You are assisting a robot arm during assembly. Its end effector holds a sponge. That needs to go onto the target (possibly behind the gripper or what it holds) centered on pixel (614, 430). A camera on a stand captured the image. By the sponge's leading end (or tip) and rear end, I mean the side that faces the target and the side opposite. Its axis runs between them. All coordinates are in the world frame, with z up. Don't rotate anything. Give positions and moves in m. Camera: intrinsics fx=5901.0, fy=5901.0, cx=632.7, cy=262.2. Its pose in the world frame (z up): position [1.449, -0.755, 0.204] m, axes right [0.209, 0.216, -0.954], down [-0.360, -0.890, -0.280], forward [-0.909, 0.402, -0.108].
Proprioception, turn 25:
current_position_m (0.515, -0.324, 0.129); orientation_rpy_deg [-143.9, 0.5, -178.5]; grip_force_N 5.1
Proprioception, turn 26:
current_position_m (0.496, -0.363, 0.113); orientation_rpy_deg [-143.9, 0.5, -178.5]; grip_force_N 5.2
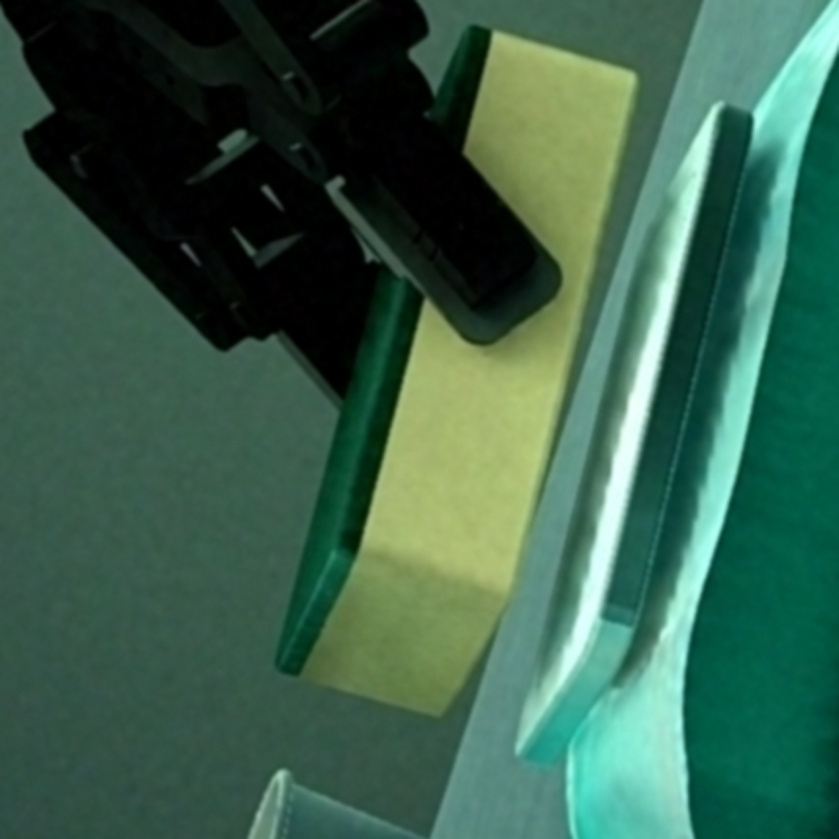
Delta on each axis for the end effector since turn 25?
(-0.019, -0.039, -0.016)
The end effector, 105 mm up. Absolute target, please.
(0.496, -0.363, 0.218)
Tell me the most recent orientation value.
[-143.9, 0.5, -178.5]
